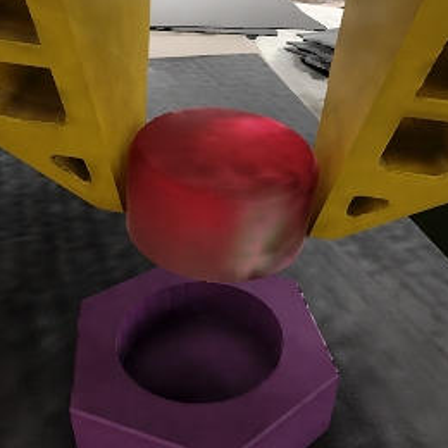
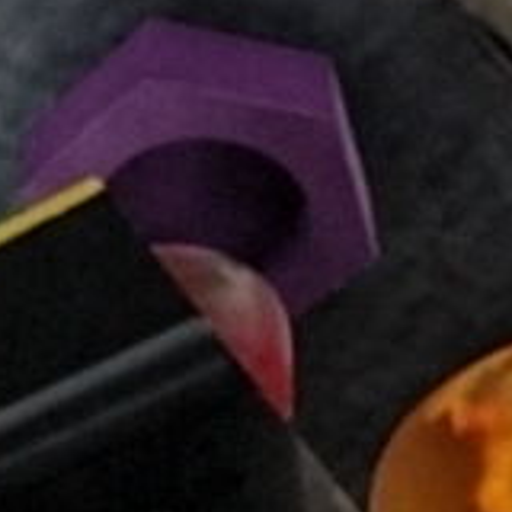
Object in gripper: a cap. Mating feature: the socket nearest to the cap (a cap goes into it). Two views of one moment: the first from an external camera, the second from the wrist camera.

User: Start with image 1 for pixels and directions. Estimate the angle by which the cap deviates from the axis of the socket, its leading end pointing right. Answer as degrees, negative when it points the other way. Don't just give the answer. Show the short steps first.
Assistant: Leading end at [216, 226]
10 mm back along its center line: [222, 180]
If it were straight, that would be at [217, 178]
The difference has a component of 4.9 px right
At about 5.8 px/mm, that's 4.9 / 5.8 = 0.8 mm
Its back end leans asin(0.8 / 10) = 5° that way, so its leading end points left
Answer: -5
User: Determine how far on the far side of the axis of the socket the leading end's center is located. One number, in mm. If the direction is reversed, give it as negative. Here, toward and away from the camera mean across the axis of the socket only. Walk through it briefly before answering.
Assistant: Image 1: leading end at [216, 226], socket at [200, 334]
Image 2: leading end at [174, 333], socket at [201, 226]
Let g be the gap along the axis, d the offset away from image 1's camera, and s the offset to the right in image 1
s ≈ 2.7 mm
In image 1 it looks 19.2 mm out along the axis: 0.71 g + 0.71 d - 0.01 s = 19.2
In image 2 it looks -3.7 mm across the axis (right is positive): -0.79 d - 0.61 s = -3.7
Solving: g = 24.5 mm, d = 2.6 mm
Answer: 2.6
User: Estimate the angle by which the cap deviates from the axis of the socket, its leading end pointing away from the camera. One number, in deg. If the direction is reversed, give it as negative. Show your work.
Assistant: If it were straight, the cap would be seen about 57° from end-on
It's seen about 54° from end-on
Its back end leans 57 - 54 = 3° toward the camera, so its leading end points away from the camera
Answer: 3
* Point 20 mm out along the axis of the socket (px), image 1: [201, 255]
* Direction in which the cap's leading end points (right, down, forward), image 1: [-0.13, 0.80, 0.58]
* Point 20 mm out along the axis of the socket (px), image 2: [200, 314]
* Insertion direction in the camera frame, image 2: [-0.03, -0.51, 0.86]
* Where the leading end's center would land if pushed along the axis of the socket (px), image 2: [177, 223]
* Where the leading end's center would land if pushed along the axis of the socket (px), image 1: [214, 325]
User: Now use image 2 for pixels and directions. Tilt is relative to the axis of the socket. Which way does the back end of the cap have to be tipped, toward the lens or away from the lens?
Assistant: Away from the lens
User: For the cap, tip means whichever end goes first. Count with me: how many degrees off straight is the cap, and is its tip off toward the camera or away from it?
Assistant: 6 degrees, away from the camera.
